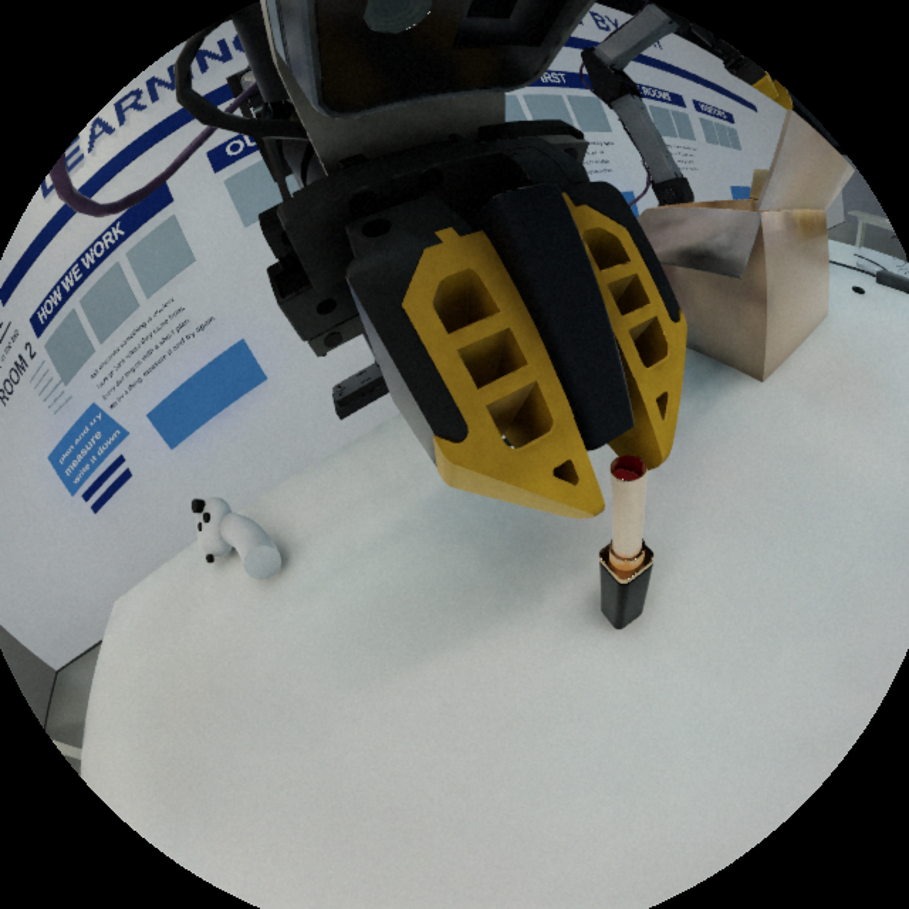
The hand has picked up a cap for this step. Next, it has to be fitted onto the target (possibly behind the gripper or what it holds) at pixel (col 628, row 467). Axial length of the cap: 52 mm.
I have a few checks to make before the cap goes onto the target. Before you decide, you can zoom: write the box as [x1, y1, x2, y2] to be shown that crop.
[430, 260, 710, 540]
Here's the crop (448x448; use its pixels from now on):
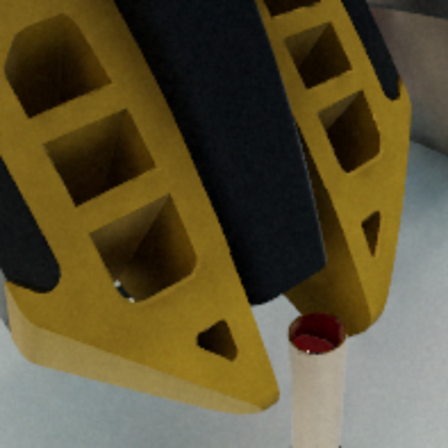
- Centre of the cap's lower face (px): (264, 270)
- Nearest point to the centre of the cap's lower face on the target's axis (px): (315, 280)

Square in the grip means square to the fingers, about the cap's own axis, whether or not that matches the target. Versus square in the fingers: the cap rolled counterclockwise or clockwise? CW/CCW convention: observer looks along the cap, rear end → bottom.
Clockwise

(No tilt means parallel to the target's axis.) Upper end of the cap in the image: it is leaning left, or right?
left

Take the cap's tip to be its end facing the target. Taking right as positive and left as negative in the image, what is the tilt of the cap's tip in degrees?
6°
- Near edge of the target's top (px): (319, 354)

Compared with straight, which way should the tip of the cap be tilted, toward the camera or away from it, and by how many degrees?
Away from the camera, 9°
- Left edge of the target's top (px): (286, 334)
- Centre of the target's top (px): (317, 331)
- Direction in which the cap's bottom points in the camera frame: [0.40, 0.82, 0.40]
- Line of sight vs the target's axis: 46 deg

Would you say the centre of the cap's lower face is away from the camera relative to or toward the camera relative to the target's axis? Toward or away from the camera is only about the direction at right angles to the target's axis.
Away

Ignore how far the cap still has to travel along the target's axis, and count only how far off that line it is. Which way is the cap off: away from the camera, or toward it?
away
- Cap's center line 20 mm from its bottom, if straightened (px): (243, 141)
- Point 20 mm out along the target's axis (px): (310, 215)
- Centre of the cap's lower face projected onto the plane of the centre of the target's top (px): (270, 320)
